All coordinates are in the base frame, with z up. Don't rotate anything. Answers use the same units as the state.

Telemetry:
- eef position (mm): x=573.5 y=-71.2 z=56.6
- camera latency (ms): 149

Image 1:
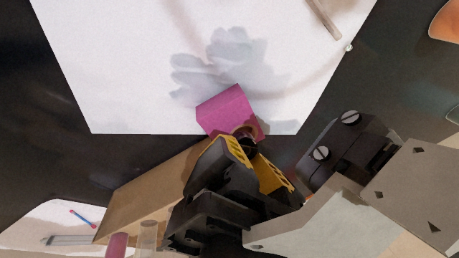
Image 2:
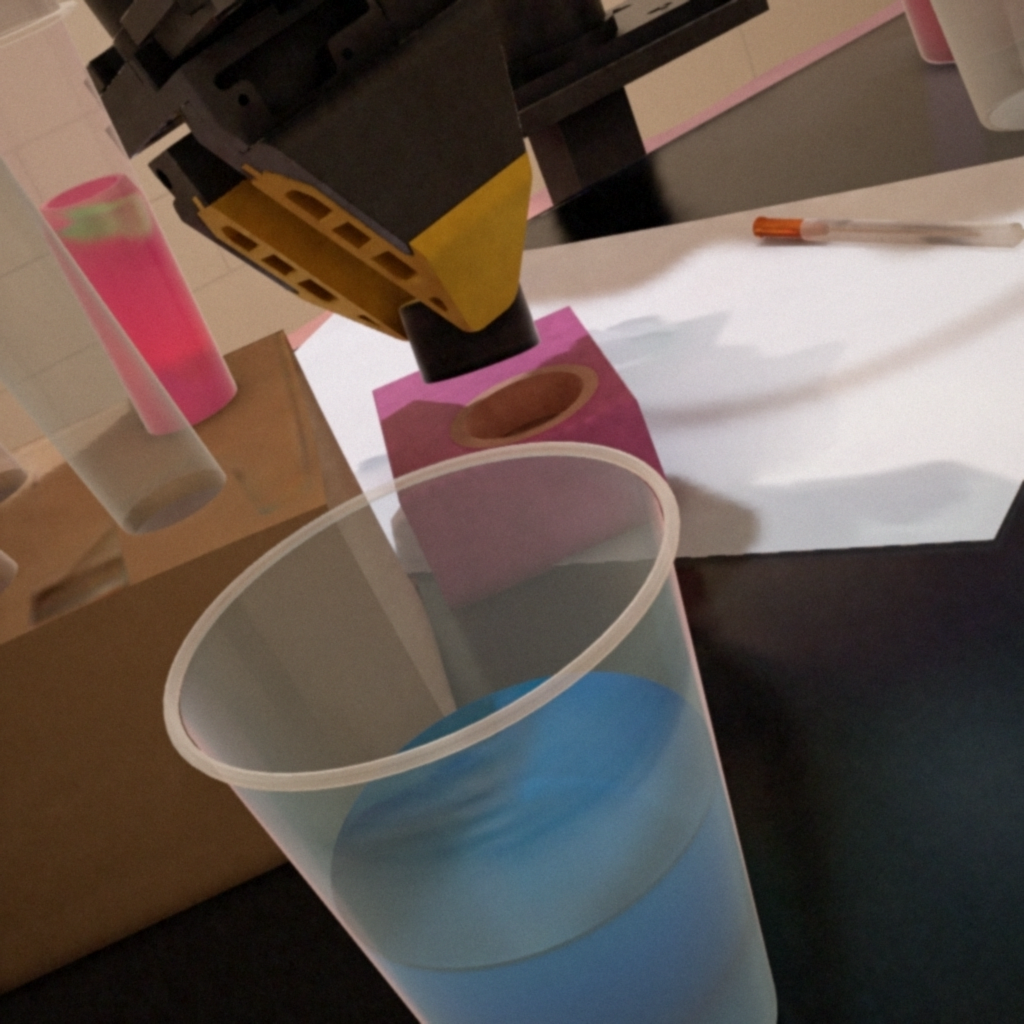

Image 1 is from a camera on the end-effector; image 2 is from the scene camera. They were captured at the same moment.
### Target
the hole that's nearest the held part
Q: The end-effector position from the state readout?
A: x=573.5 y=-71.2 z=56.6
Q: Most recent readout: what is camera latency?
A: 149 ms
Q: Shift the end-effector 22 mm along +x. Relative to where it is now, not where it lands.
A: x=22.0 y=0.0 z=0.0
